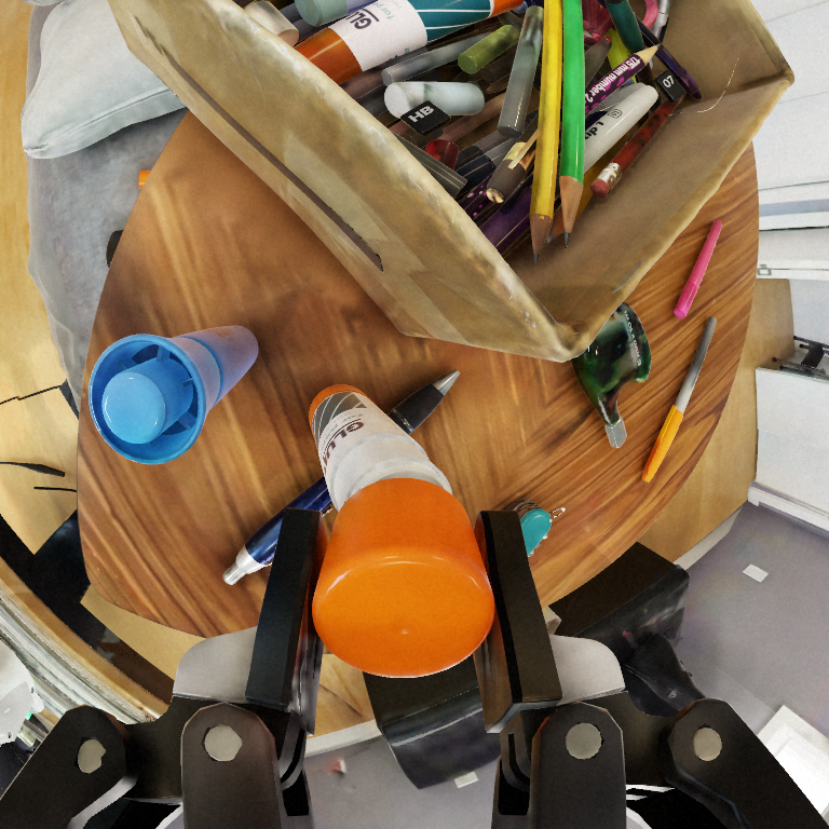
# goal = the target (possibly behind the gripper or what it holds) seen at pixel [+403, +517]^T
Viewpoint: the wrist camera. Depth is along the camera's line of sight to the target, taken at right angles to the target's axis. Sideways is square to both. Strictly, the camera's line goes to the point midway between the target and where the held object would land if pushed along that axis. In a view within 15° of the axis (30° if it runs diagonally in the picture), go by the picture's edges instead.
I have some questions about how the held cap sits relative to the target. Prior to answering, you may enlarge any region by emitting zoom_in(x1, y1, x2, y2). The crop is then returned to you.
zoom_in(310, 420, 590, 700)
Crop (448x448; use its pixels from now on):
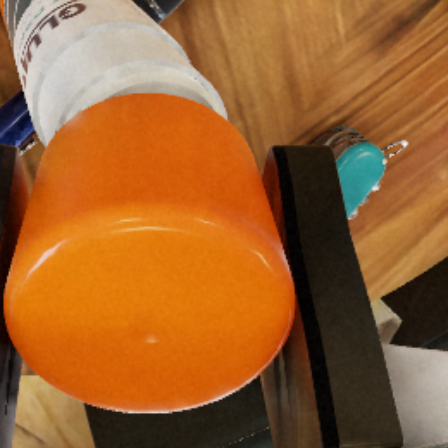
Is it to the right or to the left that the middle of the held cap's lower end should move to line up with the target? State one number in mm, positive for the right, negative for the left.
+3
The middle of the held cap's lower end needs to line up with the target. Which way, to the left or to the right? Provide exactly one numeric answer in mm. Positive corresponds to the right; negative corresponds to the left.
+3
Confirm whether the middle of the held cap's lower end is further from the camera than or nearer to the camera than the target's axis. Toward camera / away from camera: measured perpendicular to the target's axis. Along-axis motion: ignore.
further
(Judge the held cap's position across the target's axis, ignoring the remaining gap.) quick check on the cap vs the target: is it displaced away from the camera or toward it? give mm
away from the camera, 1 mm
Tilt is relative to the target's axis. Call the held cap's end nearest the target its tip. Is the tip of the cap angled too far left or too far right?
Too far right
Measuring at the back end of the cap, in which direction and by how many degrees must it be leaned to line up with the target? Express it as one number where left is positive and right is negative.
-13.4°
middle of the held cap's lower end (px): [148, 192]
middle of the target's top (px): [149, 156]
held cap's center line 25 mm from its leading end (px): [157, 328]
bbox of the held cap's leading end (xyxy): [36, 91, 257, 277]
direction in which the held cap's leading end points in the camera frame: [-0.06, -0.24, 0.97]
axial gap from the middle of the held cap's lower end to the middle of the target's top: 5 mm
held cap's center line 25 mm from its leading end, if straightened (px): [225, 317]
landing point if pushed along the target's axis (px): [136, 172]
